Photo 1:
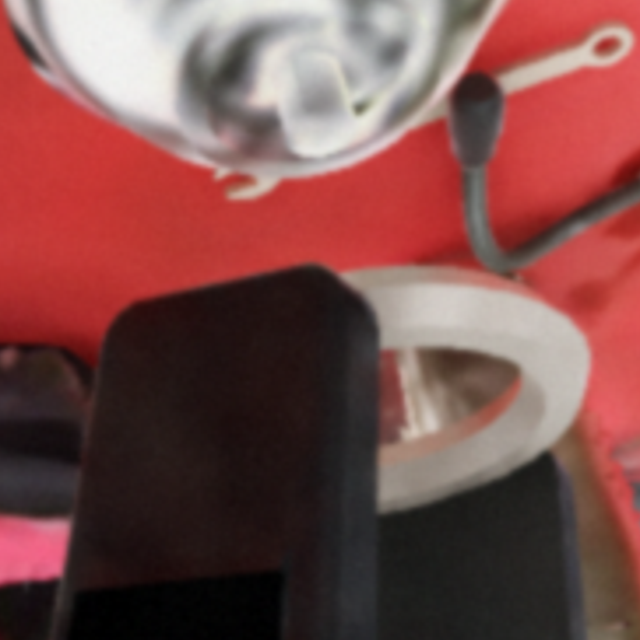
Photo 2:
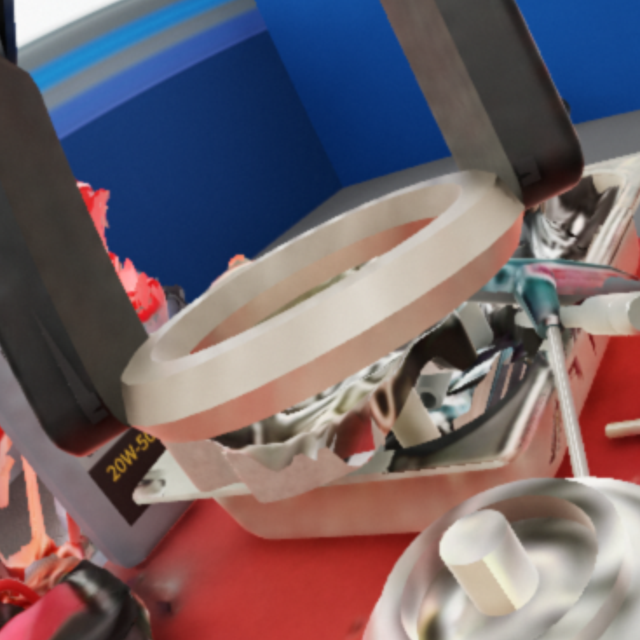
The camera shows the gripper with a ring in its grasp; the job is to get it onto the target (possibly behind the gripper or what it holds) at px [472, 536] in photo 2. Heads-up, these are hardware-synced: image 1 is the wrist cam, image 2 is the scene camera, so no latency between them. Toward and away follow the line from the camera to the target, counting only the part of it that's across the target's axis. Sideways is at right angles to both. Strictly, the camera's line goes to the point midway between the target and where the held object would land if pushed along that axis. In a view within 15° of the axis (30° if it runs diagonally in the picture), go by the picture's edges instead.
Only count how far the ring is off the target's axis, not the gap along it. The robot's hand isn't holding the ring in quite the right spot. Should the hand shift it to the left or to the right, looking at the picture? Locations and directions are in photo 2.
It should shift it to the right.

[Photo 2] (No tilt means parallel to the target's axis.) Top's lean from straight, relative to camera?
4° away from the camera.

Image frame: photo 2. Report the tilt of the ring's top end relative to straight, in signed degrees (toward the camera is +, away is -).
-4°

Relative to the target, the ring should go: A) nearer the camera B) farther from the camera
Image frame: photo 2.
A

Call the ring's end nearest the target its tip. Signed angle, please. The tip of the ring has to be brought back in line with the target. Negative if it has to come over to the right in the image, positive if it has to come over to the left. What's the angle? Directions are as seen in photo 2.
-2°
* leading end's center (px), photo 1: x=363, y=377
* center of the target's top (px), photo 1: x=321, y=133
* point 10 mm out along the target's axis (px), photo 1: x=342, y=207
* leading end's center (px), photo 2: x=328, y=316
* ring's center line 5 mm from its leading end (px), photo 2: x=304, y=268
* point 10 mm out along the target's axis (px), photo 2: x=429, y=467
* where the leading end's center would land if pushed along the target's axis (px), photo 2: x=457, y=528
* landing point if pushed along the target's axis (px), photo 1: x=304, y=148
